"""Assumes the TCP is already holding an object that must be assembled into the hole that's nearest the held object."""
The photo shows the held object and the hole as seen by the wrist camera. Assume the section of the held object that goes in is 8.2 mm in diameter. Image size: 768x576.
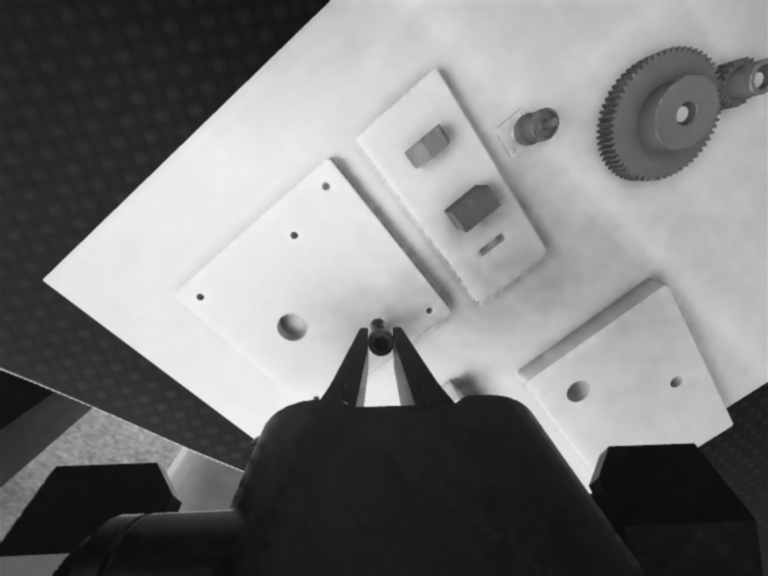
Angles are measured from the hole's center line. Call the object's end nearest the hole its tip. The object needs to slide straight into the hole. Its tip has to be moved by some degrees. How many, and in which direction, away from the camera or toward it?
16.1 degrees, toward the camera.

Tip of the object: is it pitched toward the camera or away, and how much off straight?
Away, 16.1°

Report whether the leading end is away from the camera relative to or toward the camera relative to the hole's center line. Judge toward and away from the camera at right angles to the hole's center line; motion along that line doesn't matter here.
Away
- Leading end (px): (379, 332)
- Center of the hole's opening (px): (377, 325)
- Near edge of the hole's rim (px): (376, 318)
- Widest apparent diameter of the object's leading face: 14 px
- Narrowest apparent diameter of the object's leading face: 14 px
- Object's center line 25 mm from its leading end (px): (381, 342)
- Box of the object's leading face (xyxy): [372, 325, 386, 339]
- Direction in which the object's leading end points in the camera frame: [-0.04, -0.05, 1.00]
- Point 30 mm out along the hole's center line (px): (383, 351)
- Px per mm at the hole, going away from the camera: 1.5
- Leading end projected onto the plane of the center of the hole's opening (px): (378, 329)
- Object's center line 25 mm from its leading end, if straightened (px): (384, 354)
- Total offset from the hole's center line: 3.0 mm
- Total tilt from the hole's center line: 16.1°
